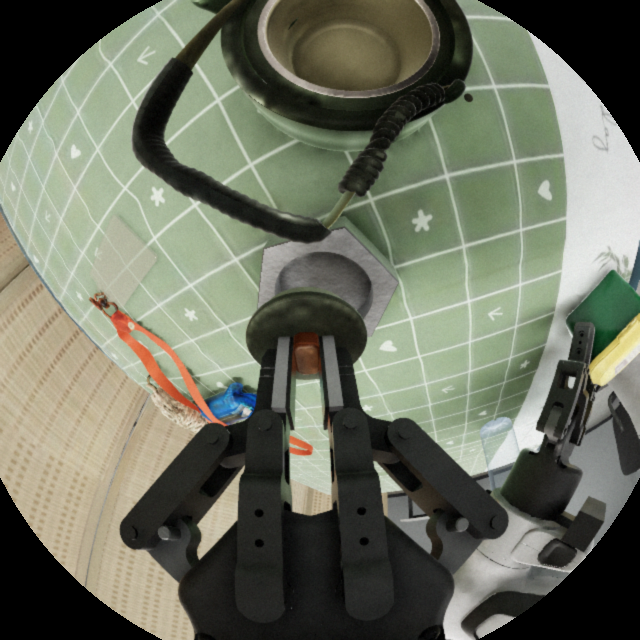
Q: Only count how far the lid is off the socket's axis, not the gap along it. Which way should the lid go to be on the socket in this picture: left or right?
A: right
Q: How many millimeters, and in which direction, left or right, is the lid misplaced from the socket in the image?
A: 7.0 mm, left
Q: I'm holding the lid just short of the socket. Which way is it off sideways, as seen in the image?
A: Left.
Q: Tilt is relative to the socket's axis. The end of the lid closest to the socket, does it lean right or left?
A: It leans left.
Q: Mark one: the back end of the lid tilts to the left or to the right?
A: right
